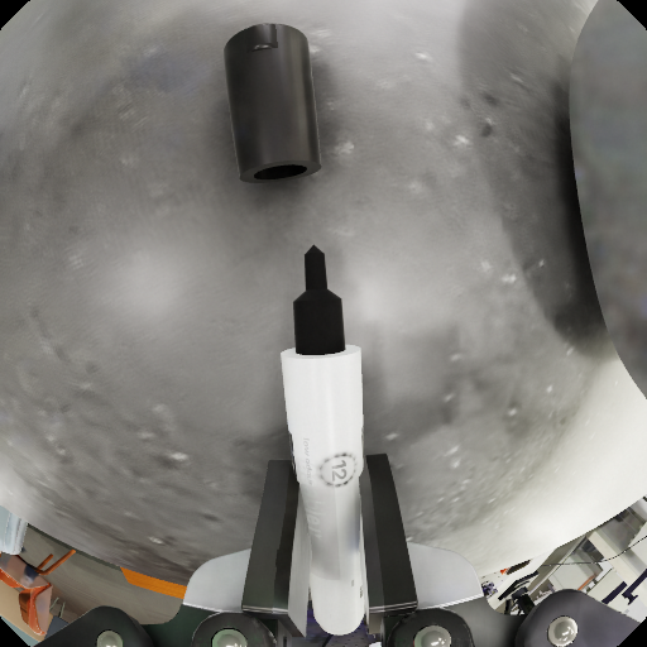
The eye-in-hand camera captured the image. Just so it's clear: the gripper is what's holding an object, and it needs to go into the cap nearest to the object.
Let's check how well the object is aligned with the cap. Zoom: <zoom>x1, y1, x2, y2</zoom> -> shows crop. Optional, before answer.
<zoom>160, 80, 500, 420</zoom>
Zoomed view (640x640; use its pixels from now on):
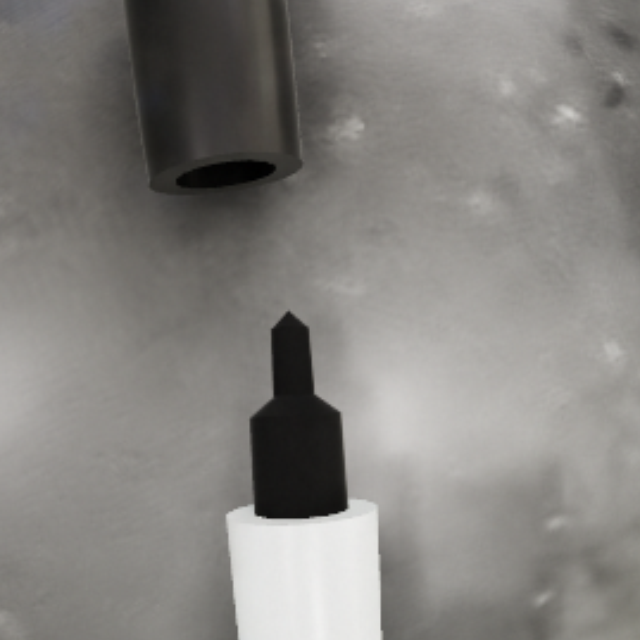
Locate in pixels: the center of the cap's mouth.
(226, 175)
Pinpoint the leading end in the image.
(288, 310)
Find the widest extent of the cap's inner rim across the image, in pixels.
102 px
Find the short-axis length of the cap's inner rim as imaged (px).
24 px
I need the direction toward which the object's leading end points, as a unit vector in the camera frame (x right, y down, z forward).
[-0.06, -0.99, -0.08]
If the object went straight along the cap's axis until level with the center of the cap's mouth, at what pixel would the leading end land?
(269, 170)
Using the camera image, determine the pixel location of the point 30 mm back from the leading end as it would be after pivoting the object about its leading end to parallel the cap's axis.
(323, 571)
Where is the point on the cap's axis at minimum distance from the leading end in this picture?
(245, 316)
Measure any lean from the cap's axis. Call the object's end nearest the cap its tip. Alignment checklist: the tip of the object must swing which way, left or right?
left
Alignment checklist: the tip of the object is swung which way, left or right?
right
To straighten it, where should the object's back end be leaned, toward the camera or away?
It should be leaned away from the camera.
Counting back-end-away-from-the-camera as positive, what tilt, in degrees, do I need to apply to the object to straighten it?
10.4 degrees
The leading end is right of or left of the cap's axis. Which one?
right
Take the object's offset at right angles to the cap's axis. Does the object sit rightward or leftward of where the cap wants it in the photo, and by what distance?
Rightward, 4.6 mm
